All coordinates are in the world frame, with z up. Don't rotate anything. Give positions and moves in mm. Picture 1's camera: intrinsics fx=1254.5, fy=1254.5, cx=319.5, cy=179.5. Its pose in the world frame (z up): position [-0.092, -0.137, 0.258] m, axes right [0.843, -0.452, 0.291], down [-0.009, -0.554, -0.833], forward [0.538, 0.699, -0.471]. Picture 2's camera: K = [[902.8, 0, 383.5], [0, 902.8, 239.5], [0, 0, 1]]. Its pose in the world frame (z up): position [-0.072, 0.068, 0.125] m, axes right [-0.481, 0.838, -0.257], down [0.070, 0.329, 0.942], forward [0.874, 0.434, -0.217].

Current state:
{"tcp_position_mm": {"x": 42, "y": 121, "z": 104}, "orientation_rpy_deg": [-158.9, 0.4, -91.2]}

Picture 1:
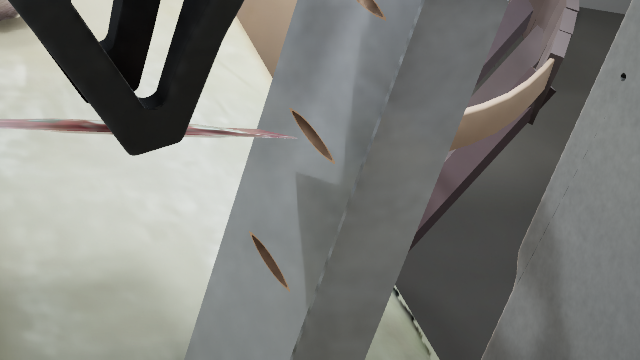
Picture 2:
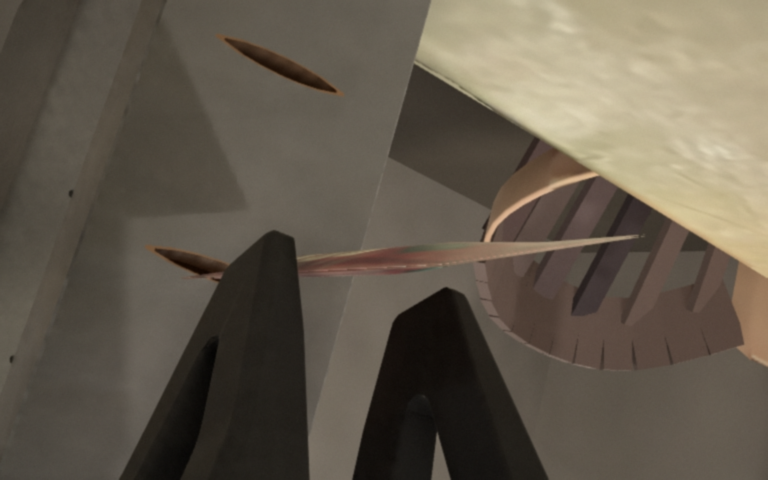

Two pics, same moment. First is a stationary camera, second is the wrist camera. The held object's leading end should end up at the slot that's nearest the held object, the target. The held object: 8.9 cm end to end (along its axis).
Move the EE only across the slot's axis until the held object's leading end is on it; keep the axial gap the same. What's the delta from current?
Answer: {"x": 0, "y": 0, "z": 0}
